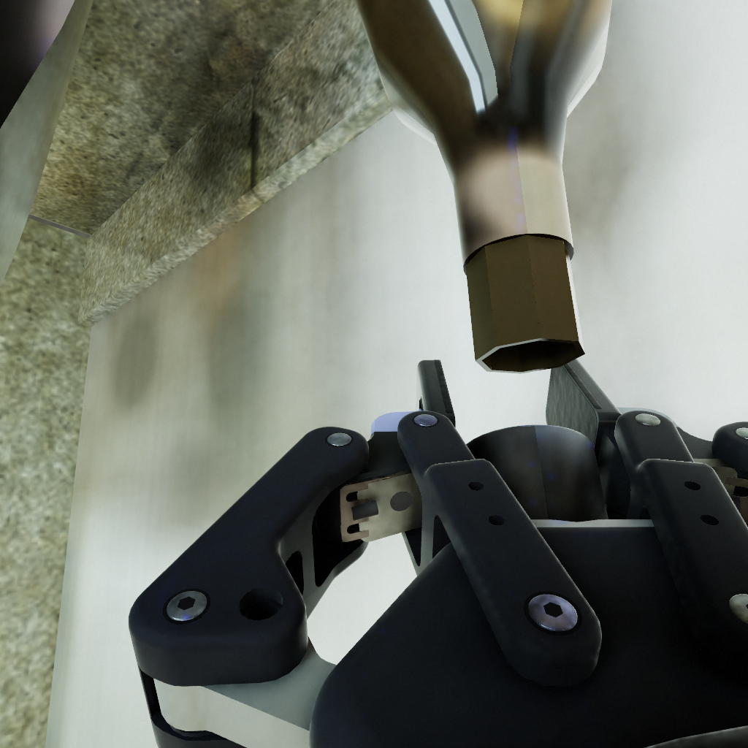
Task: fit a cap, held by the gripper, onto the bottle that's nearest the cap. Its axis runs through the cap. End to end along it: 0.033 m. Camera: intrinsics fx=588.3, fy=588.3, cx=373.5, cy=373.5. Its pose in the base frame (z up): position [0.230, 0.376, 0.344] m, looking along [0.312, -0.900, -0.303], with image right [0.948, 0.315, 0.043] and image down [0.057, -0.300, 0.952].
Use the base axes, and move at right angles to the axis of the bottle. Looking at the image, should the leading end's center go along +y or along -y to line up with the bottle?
+y

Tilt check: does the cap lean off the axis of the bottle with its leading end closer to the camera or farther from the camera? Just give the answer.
Farther

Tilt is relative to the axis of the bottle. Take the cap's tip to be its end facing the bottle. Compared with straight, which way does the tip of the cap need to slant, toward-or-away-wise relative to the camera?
Toward the camera

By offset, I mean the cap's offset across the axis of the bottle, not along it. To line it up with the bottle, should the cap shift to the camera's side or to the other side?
the camera's side
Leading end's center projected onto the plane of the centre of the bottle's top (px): (513,364)

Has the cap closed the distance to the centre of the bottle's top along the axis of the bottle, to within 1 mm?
No
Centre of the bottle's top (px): (529,357)

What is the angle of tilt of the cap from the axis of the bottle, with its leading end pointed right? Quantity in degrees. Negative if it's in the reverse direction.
-0.8

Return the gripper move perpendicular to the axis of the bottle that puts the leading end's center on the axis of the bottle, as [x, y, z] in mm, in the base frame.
[1.3, 5.5, 0.0]

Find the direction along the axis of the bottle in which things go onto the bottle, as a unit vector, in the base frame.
[0.00, 0.00, -1.00]
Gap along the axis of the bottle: 21.2 mm
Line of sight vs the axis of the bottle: 72.1°

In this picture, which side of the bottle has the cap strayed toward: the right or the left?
It has strayed toward the left.

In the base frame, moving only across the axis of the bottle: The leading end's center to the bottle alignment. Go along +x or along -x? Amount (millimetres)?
+x, 1.3 mm

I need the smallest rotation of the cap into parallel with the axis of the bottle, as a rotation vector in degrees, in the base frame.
[11, 7, 0]
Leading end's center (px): (523,450)
